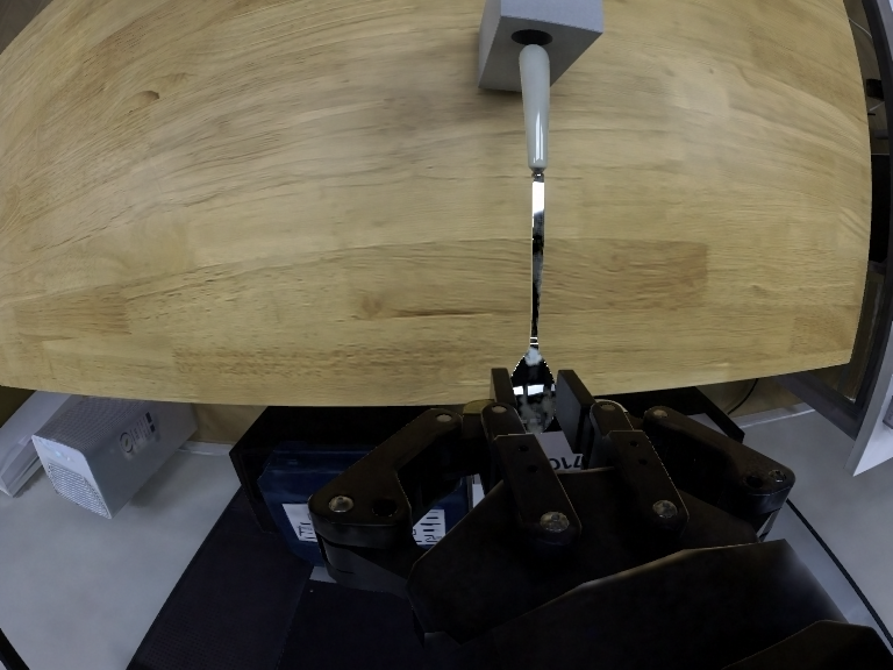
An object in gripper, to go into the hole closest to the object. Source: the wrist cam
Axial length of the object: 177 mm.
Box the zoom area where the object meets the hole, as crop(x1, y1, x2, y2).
crop(480, 10, 630, 160)
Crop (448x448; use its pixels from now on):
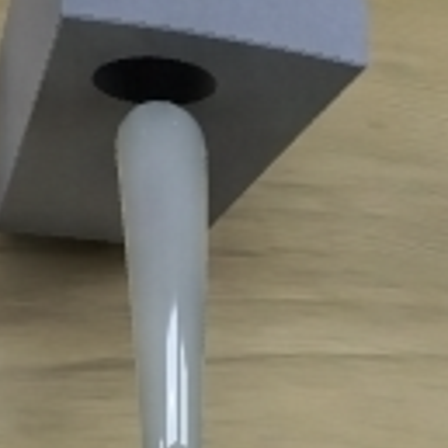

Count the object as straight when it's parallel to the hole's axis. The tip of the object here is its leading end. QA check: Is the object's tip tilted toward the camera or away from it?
The tip is tilted 6° away from the camera.
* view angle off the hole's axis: 64 degrees
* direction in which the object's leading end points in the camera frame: [0.01, -0.98, -0.22]
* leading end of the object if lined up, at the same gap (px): (154, 101)
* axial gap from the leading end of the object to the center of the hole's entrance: 0.0035 m
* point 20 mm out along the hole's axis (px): (154, 195)
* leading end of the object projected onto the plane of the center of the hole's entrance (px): (158, 86)
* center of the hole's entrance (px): (154, 82)
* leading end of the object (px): (158, 105)

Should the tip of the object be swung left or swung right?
It should be swung right.
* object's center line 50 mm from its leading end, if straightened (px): (153, 405)
